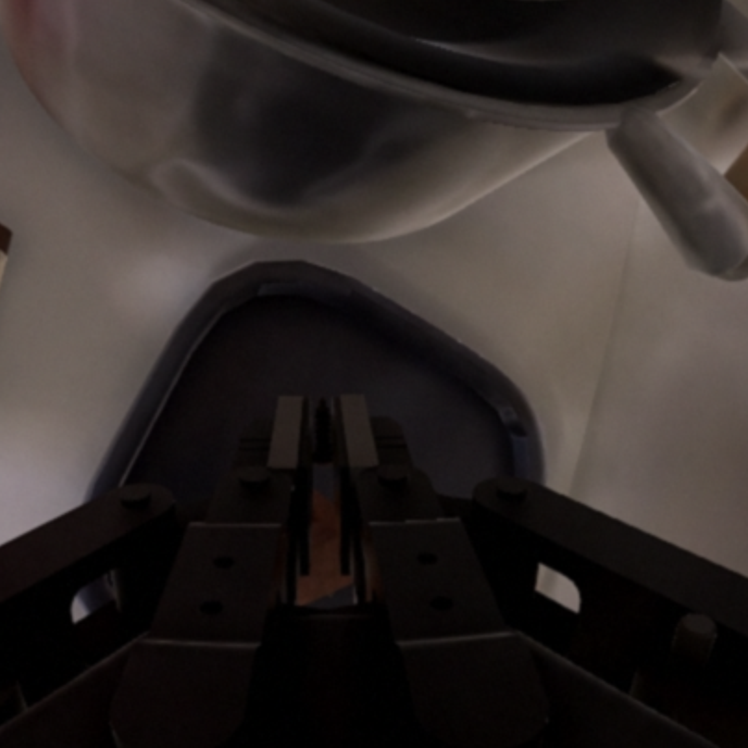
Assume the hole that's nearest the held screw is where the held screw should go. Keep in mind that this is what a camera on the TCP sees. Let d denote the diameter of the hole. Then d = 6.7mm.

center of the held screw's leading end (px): (323, 462)
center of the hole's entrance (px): (309, 514)
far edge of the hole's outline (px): (309, 506)
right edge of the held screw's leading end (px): (337, 462)
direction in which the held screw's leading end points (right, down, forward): [0.01, 0.99, 0.15]
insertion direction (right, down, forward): [-0.01, 0.91, 0.41]
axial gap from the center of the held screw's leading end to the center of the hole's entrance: 15.7 mm
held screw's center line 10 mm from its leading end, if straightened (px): (323, 422)
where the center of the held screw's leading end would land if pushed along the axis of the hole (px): (323, 521)
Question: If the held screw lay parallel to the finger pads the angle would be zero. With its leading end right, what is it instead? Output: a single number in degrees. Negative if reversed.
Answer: 0
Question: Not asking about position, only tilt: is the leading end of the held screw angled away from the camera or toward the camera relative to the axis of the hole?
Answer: toward
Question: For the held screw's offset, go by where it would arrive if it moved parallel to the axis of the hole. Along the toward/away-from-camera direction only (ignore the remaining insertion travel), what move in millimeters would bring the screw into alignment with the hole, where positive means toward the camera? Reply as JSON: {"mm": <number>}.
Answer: {"mm": -2.7}
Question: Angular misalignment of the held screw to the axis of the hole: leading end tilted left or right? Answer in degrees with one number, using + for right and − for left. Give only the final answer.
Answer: 1
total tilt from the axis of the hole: 15°
